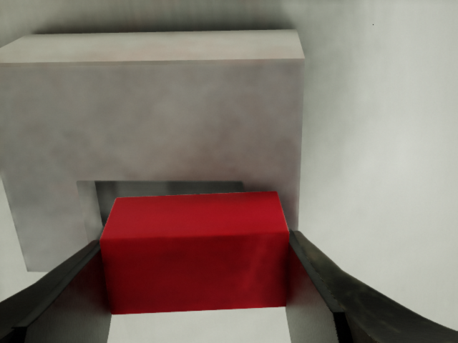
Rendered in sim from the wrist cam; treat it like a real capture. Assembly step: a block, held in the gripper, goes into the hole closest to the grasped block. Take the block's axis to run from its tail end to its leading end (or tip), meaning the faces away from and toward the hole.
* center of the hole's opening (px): (162, 218)
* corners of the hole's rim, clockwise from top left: (75, 180), (243, 180), (244, 253), (89, 251)
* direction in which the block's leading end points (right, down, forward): [-0.04, -0.40, 0.92]
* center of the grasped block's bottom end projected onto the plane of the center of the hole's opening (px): (200, 221)
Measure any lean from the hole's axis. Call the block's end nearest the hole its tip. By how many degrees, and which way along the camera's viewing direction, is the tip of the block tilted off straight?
5° away from the camera
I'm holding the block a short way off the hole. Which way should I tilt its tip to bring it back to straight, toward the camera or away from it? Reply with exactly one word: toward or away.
toward
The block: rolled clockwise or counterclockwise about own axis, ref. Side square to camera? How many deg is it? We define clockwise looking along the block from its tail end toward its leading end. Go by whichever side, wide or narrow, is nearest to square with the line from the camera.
counterclockwise, 5 deg
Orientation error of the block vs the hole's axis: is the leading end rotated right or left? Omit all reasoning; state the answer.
left
